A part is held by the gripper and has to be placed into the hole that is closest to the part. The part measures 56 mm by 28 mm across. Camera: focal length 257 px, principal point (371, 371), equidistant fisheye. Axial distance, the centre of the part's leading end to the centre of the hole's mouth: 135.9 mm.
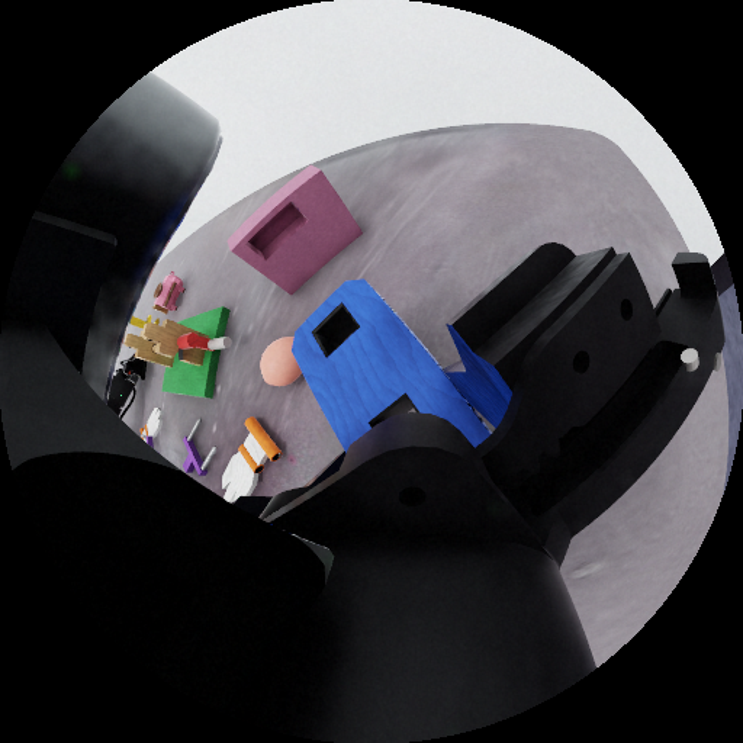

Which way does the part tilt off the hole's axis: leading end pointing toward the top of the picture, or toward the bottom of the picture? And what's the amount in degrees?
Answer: 0°

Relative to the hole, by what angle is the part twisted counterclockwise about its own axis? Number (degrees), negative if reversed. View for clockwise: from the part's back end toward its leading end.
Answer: 5

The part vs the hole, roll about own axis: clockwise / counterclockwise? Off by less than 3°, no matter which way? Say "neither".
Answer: Counterclockwise

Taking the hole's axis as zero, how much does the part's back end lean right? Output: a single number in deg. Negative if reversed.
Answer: -1

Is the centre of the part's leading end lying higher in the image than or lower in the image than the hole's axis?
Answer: Higher

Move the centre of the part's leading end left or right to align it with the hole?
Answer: Right

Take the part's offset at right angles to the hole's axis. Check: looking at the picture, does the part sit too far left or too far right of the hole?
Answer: Too far left
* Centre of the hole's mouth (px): (277, 231)
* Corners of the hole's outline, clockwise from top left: (245, 244), (291, 201), (309, 221), (265, 260)
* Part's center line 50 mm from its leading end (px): (378, 381)
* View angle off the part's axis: 51°
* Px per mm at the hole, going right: 1.0
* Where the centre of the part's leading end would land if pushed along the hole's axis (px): (270, 227)
